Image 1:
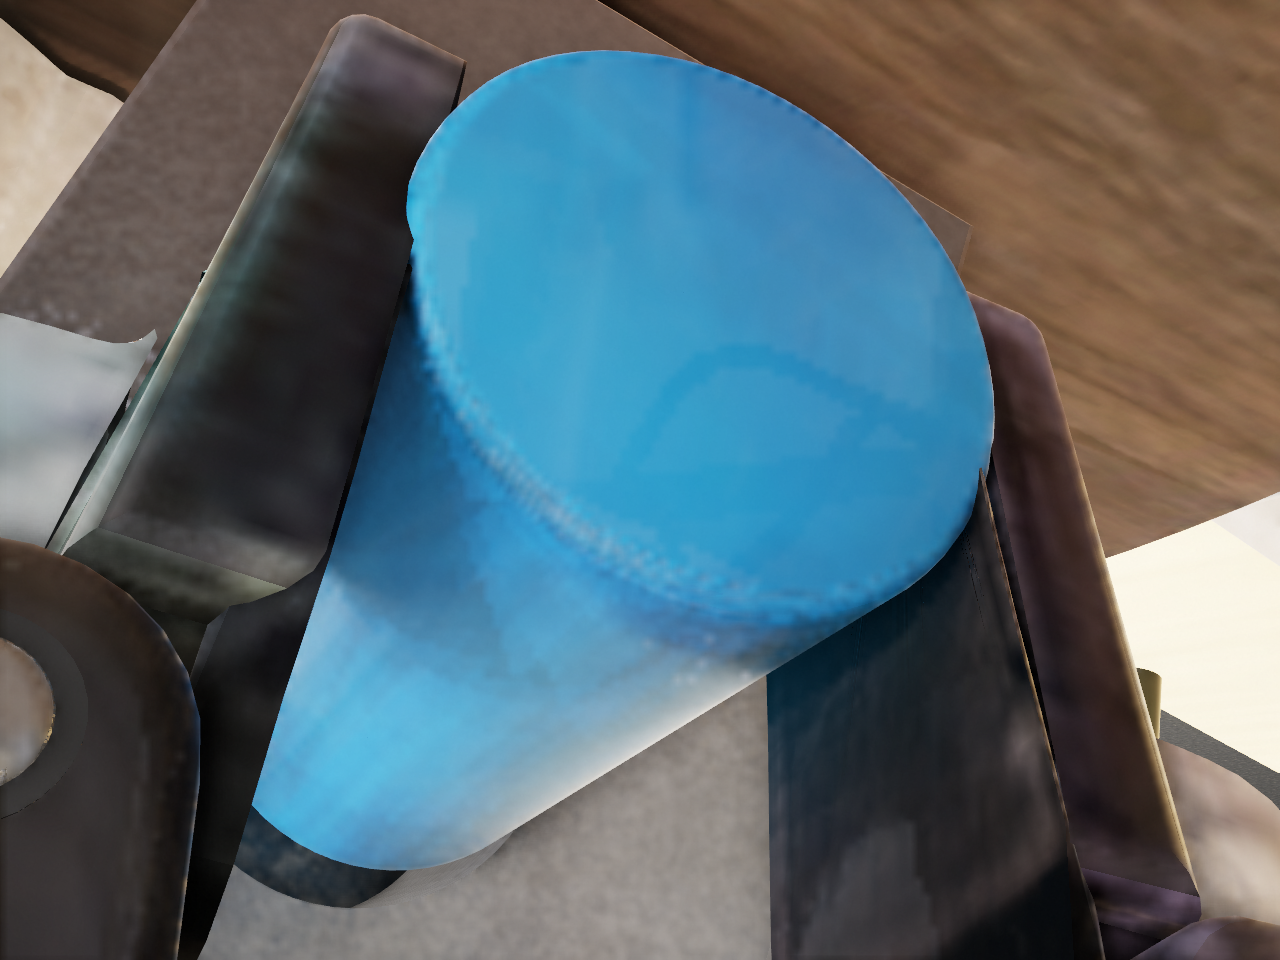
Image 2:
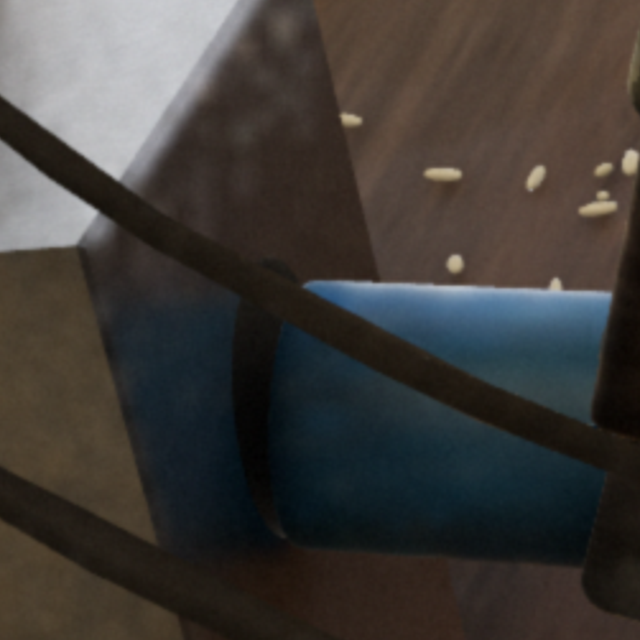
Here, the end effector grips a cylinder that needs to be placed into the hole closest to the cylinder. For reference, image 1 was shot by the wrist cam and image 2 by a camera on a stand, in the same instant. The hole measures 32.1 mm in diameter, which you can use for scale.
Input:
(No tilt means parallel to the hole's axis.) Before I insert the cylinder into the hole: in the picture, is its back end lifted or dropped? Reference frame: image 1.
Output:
Lifted
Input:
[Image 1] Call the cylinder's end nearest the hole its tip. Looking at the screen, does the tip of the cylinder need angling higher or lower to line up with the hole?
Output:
Higher
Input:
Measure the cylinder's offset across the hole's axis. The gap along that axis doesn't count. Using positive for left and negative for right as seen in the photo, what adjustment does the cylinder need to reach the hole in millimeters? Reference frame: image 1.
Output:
+1.5 mm
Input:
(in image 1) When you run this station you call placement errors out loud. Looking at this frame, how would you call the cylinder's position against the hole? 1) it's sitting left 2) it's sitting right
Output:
2
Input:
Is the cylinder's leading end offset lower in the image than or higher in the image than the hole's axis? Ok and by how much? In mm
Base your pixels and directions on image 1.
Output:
1.6 mm higher
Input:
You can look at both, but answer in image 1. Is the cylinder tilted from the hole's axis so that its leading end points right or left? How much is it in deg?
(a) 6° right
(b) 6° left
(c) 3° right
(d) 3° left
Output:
d
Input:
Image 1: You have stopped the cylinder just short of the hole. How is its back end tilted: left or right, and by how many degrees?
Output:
Right, 3°
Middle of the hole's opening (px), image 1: [371, 707]
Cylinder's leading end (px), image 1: [395, 684]
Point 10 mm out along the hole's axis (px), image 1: [396, 685]
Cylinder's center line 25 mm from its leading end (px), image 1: [494, 574]
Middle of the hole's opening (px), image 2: [280, 396]
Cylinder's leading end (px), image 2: [302, 414]
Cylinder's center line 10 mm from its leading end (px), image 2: [388, 419]
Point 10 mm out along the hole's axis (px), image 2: [364, 391]
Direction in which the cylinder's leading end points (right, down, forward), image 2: [-0.93, -0.03, 0.37]
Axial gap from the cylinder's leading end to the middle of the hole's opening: 2.4 mm
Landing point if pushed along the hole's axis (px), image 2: [282, 415]
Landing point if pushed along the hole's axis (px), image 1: [389, 689]
